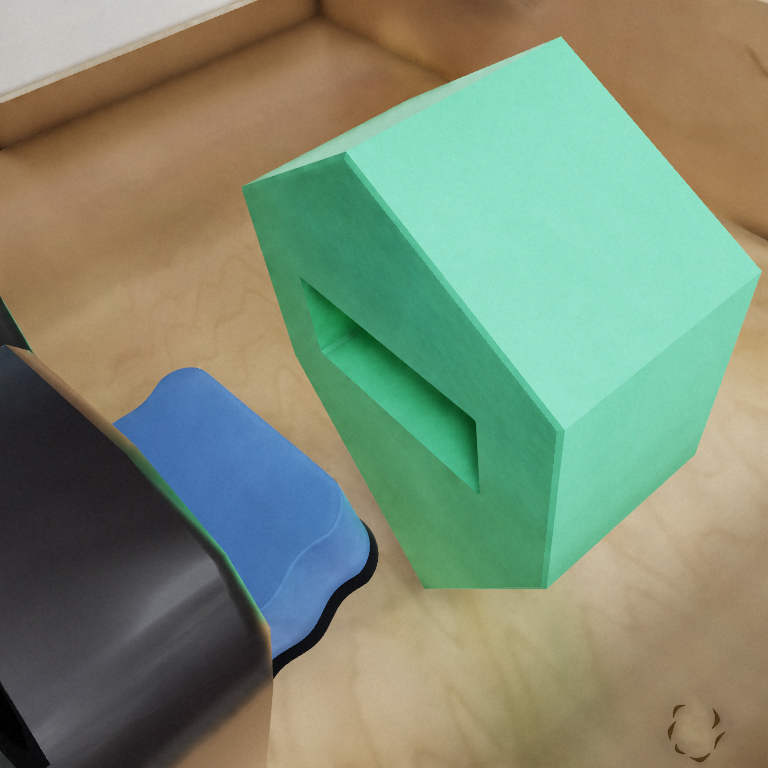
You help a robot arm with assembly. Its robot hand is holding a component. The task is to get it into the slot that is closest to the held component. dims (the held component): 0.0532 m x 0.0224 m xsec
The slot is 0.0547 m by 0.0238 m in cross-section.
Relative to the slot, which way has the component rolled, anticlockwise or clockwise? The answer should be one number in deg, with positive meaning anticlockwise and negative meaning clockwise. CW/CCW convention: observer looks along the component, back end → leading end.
1

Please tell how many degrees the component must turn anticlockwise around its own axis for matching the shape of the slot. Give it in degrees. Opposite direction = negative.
-1

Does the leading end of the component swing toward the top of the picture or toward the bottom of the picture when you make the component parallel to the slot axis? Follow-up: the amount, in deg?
down, 11 degrees

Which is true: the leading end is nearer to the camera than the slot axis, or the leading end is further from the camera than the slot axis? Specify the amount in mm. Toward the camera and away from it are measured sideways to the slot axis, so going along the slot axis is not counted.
0 mm

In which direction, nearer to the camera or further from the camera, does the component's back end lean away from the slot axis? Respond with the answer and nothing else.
further
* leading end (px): [288, 447]
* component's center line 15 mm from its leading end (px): [231, 504]
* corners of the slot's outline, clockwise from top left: [299, 275], [476, 421], [479, 496], [320, 351]
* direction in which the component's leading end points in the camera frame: [0.68, -0.69, 0.25]
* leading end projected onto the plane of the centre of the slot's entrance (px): [385, 380]
